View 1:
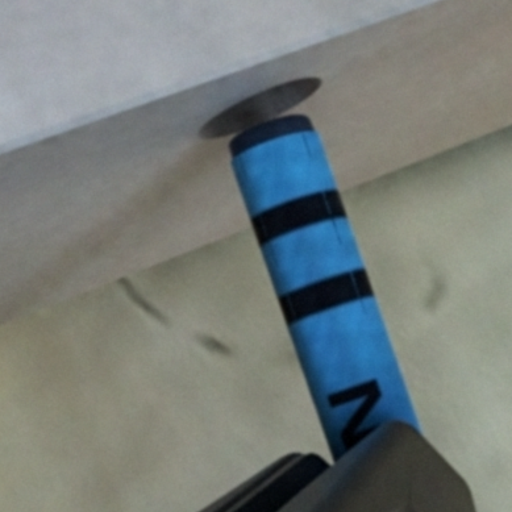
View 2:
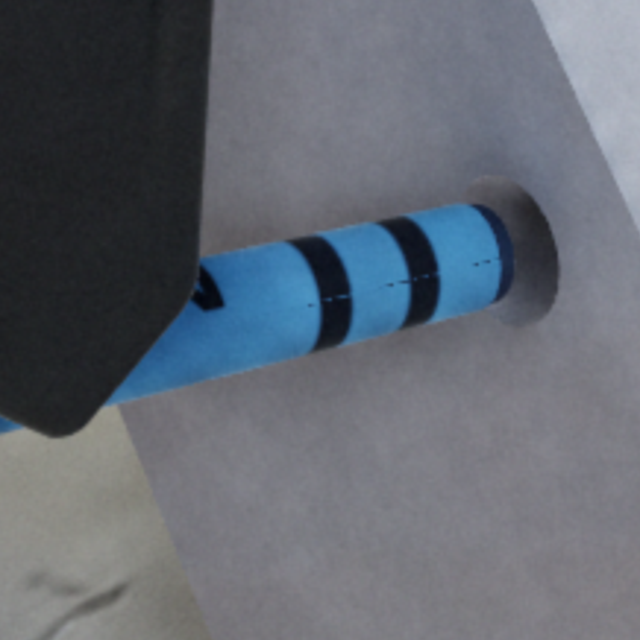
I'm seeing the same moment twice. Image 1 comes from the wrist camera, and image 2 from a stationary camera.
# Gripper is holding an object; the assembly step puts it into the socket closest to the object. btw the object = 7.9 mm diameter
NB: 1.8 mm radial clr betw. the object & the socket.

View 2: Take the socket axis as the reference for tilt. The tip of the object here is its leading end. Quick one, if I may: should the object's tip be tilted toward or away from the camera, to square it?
Away
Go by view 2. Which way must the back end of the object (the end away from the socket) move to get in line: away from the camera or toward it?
Toward it
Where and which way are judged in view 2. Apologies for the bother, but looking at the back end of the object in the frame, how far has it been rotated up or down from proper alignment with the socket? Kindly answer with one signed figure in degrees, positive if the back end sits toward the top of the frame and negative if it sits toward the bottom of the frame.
+5°
